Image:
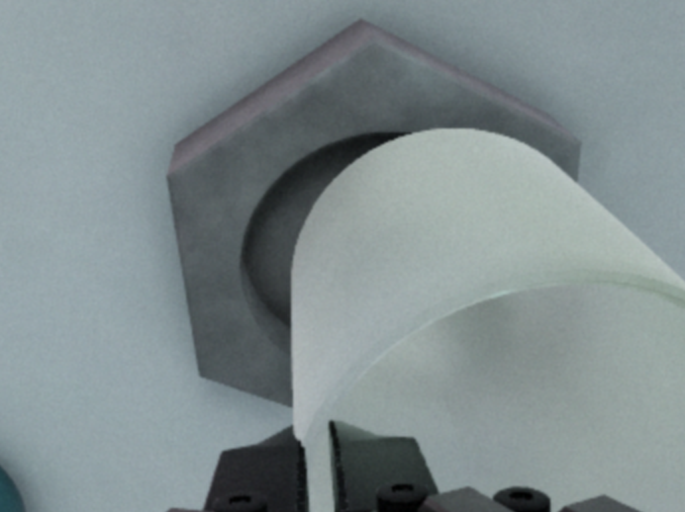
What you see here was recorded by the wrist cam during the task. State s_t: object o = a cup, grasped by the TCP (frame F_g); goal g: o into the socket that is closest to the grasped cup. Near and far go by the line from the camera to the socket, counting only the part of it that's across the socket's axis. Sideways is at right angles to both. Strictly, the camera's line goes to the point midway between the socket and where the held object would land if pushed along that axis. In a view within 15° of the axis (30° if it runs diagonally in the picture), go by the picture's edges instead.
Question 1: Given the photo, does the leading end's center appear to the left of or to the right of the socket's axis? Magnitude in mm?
right, 15 mm

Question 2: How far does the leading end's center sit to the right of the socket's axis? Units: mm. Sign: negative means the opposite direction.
15

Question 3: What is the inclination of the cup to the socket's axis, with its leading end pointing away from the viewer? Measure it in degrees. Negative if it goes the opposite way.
0

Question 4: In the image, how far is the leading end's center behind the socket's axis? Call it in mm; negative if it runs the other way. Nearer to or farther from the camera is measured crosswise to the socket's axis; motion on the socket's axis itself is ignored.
-5
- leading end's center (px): [439, 266]
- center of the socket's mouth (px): [381, 265]
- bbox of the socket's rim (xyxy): [240, 131, 517, 379]
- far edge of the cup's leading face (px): [478, 374]
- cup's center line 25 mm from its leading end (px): [463, 318]
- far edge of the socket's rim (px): [423, 370]
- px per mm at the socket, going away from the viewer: 3.1
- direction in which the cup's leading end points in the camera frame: [-0.10, -0.44, 0.89]
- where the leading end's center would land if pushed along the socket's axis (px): [425, 234]
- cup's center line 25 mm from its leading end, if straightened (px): [463, 318]
